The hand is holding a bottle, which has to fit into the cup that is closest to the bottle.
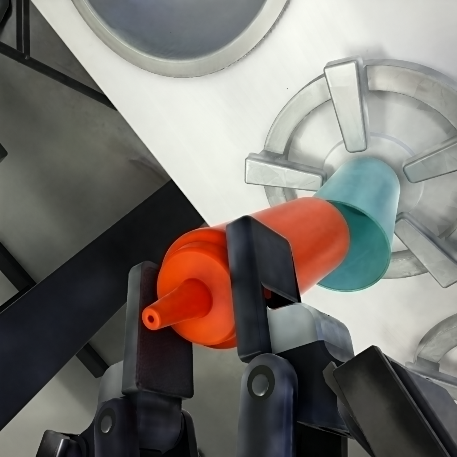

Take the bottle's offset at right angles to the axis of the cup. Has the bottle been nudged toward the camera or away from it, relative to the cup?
Toward it
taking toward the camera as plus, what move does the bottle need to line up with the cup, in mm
-6 mm
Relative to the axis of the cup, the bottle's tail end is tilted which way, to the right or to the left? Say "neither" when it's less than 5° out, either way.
left
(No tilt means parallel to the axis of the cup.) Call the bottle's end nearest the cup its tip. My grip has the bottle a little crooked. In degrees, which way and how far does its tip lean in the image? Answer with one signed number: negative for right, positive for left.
-10°
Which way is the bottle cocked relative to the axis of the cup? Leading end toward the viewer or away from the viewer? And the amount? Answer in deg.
away, 17°
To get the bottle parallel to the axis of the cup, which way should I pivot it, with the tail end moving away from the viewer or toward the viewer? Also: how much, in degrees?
away, 17°
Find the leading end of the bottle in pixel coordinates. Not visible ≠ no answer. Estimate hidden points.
(310, 236)
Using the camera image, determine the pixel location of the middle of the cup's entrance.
(335, 248)
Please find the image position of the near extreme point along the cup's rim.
(357, 209)
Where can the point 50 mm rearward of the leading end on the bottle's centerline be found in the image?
(262, 261)
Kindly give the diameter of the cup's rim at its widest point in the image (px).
104 px
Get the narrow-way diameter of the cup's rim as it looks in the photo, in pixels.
83 px
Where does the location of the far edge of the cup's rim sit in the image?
(315, 282)
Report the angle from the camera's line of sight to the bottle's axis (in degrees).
22°
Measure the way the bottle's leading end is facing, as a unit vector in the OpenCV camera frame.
[0.48, -0.16, 0.86]
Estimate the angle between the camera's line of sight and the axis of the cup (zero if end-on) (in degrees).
35°
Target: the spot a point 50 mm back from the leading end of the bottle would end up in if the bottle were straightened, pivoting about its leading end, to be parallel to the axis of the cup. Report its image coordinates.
(269, 305)
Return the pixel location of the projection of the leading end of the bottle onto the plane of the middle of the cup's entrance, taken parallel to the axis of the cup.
(316, 226)
